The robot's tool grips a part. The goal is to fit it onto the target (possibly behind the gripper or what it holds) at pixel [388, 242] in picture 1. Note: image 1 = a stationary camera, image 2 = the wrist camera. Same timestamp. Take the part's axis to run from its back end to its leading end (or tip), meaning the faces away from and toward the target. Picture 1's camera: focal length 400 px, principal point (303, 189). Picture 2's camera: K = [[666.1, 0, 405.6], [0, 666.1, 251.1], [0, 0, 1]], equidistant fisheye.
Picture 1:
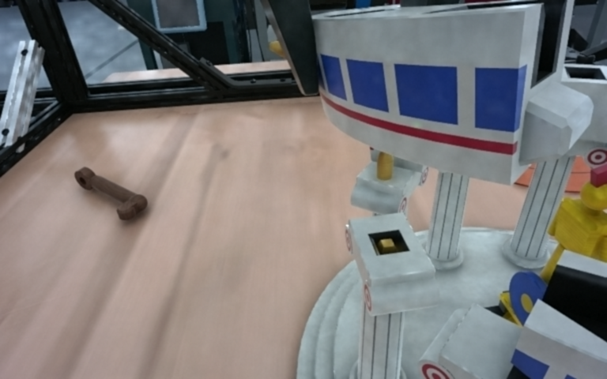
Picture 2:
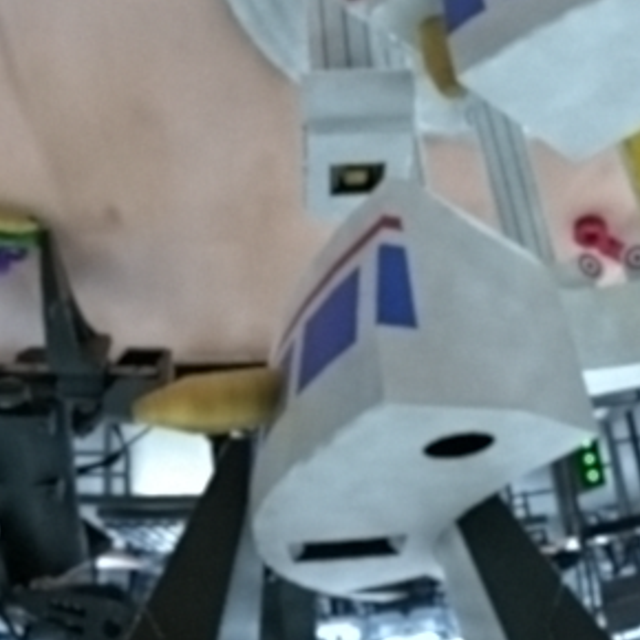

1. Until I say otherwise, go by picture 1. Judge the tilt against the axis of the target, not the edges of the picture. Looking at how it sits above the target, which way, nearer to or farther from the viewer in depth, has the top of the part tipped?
Away from the viewer
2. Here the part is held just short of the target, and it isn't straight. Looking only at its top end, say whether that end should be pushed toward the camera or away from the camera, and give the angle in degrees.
Toward the camera, 8°
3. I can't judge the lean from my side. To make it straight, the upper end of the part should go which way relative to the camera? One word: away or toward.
toward
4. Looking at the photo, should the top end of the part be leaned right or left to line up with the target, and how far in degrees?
Right, 4°
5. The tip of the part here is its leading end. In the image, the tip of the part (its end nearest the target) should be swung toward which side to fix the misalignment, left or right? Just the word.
left
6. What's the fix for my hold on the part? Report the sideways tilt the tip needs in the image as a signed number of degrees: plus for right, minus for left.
-4°
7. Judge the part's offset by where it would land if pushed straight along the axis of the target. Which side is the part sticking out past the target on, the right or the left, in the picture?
left
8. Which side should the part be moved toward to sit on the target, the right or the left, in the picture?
right
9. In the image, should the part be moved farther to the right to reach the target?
Yes
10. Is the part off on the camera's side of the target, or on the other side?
the other side
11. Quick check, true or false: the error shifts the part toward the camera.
False
